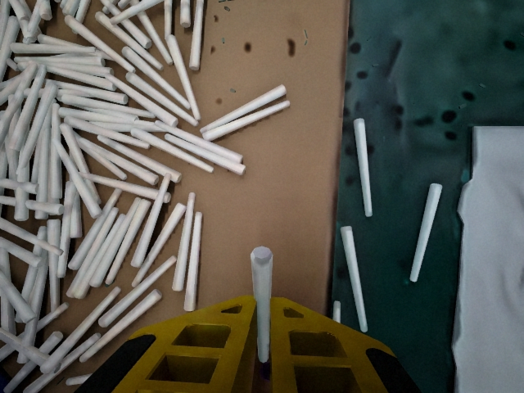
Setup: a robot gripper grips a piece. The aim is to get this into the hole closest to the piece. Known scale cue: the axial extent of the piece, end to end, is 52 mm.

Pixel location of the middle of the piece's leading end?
(263, 359)
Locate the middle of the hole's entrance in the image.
(269, 371)
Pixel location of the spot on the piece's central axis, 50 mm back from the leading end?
(261, 256)
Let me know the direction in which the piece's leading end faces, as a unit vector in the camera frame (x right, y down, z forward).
[0.01, 0.84, 0.54]
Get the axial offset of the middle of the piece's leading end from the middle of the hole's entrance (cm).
0.10 cm
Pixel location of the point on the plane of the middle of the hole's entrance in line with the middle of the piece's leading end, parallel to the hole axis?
(263, 360)
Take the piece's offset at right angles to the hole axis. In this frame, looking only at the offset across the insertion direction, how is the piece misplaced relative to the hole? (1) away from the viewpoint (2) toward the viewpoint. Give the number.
1
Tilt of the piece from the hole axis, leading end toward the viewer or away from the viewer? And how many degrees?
Away, 5 degrees
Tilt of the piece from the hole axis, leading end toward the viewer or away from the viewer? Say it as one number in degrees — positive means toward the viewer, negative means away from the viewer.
-5
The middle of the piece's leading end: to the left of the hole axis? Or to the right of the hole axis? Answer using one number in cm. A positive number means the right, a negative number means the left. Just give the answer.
-0.21
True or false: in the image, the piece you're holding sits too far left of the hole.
True
